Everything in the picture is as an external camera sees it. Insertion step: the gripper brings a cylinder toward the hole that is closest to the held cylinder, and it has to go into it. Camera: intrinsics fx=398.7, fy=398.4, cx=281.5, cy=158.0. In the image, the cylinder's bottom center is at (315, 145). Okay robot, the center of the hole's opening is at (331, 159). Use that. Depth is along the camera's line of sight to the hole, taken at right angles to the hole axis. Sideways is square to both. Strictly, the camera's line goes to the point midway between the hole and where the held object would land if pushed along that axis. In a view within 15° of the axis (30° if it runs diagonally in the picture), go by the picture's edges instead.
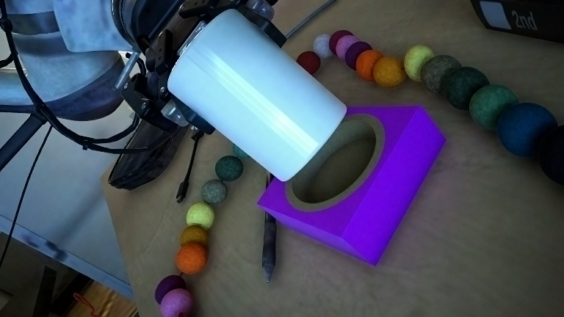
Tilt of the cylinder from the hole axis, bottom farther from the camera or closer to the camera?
closer

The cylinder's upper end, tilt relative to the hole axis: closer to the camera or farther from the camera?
farther
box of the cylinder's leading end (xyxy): [283, 108, 348, 182]
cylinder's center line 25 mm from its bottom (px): (285, 120)
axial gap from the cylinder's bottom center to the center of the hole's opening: 16.2 mm
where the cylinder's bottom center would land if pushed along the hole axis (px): (330, 160)
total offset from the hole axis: 1.0 mm
